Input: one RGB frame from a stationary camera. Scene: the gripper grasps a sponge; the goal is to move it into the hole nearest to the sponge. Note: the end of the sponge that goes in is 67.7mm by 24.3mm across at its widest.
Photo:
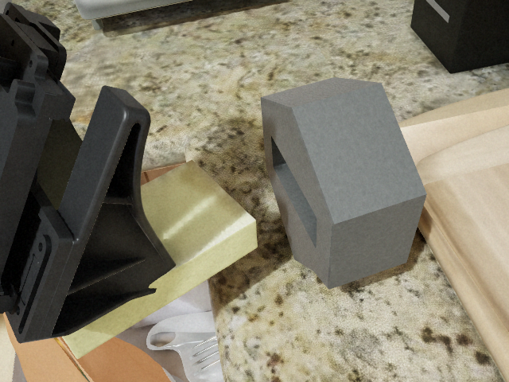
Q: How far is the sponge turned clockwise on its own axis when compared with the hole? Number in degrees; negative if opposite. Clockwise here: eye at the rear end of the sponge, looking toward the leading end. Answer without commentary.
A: -3

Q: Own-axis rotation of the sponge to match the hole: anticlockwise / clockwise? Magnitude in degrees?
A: 3° clockwise

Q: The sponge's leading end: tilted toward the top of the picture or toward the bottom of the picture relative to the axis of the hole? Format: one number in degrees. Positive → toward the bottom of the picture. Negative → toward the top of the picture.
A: -12

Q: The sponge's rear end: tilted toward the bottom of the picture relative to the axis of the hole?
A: yes

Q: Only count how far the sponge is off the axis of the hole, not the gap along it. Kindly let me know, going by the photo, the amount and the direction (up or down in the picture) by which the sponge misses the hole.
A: Up, 5.5 mm

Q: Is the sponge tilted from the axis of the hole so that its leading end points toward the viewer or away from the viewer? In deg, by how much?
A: 15° away

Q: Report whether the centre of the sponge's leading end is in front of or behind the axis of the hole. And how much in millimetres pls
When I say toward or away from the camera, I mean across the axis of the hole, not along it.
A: Unclear from this view: probably between 3.0 mm behind and 15.0 mm behind. I'd look again from closer, or from another side.

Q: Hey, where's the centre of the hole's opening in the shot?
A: x=292, y=189

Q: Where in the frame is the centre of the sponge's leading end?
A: x=224, y=201

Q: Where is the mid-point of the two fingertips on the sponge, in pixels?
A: x=147, y=242

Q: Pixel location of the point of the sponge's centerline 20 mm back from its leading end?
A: x=196, y=216

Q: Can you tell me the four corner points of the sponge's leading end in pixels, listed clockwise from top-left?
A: x=192, y=158, x=256, y=219, x=258, y=247, x=197, y=186

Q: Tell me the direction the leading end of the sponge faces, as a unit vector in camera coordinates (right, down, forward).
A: [0.80, -0.45, 0.40]

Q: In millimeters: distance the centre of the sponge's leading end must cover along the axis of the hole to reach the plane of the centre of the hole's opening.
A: 41.4 mm

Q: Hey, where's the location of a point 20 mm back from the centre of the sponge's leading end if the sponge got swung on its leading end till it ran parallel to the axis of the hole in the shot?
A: x=192, y=210

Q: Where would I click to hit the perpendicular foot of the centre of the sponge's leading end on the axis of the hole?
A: x=227, y=209

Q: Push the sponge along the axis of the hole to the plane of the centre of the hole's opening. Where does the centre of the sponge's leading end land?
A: x=287, y=182

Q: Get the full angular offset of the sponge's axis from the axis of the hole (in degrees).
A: 19
